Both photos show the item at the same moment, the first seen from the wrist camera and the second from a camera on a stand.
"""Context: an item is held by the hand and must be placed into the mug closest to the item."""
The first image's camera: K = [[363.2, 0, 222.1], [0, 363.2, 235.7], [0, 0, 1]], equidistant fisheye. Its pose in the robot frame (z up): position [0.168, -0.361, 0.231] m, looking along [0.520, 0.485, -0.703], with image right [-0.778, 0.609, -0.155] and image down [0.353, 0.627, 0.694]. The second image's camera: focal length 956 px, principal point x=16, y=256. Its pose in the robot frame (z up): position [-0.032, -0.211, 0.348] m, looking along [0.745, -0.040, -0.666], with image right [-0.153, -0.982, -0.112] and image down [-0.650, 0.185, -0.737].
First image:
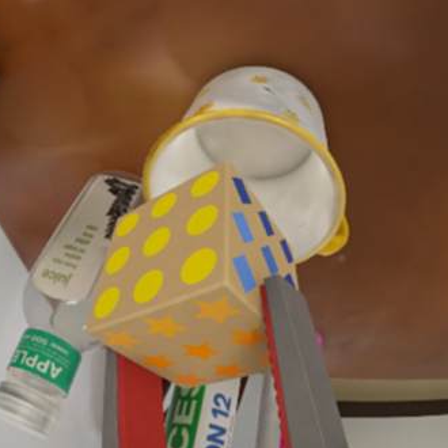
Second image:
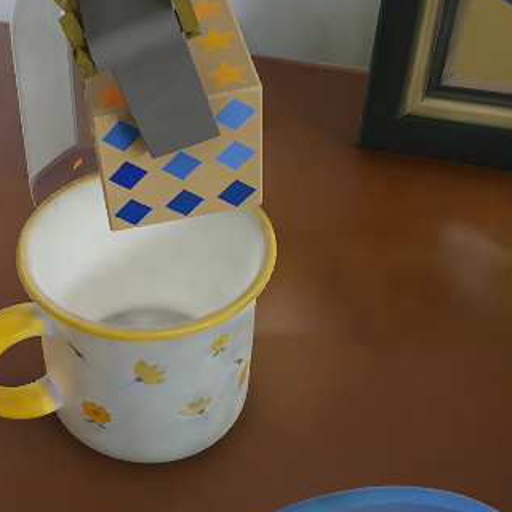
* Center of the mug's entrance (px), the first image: x=240, y=204
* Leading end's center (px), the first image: x=207, y=233
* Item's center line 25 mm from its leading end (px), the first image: x=204, y=279
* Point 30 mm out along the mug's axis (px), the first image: x=232, y=247
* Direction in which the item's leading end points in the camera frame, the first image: [0.02, -0.71, 0.70]
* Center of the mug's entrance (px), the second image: x=143, y=240
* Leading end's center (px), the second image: x=172, y=168
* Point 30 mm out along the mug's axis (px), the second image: x=142, y=181
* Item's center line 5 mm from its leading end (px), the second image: x=171, y=159
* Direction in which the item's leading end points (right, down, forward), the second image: [0.19, 0.65, 0.74]
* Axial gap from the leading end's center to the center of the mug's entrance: 30.4 mm
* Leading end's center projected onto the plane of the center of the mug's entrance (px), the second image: x=172, y=228
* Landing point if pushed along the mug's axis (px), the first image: x=218, y=190
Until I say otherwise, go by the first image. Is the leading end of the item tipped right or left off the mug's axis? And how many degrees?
8° left
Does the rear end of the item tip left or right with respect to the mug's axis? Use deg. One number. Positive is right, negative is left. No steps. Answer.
+8
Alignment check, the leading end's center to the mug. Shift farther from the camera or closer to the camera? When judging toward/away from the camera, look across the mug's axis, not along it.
Farther
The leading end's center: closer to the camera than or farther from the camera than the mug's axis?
Closer
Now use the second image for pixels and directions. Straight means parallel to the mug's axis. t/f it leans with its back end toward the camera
true
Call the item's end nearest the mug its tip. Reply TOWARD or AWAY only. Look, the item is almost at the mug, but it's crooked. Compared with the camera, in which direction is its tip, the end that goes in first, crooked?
AWAY
